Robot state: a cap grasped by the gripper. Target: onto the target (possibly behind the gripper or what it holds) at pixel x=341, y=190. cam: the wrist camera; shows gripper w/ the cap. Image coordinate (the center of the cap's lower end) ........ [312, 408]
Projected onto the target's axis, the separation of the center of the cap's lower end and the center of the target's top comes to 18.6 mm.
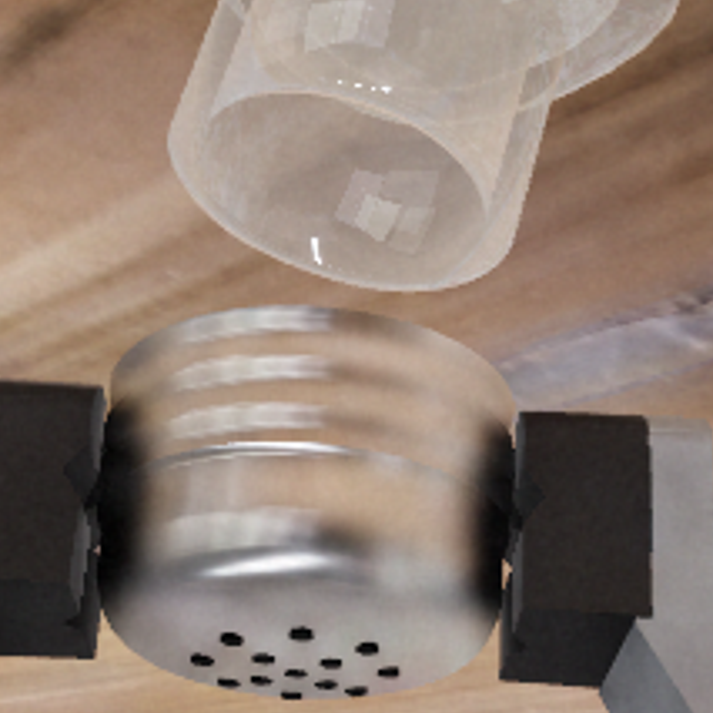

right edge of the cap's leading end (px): [507, 431]
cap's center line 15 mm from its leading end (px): [301, 580]
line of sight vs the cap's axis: 63 deg
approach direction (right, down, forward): [0.24, -0.86, 0.45]
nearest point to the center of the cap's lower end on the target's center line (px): [279, 378]
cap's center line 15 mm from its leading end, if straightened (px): [260, 574]
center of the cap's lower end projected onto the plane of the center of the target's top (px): [370, 222]

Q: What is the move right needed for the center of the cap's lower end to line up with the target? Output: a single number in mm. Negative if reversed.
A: -3.2

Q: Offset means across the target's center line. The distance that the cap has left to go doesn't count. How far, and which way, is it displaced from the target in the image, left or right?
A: 3.2 mm right

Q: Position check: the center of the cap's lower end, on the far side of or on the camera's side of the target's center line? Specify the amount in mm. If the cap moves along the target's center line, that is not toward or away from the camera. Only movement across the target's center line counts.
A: far side, 3.3 mm

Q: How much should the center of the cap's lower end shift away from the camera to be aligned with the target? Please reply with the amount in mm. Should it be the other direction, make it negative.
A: -3.3

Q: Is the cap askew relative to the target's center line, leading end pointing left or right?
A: left

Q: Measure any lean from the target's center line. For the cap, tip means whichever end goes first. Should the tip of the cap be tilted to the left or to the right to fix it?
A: The tip should be tilted to the right.
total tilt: 12 deg
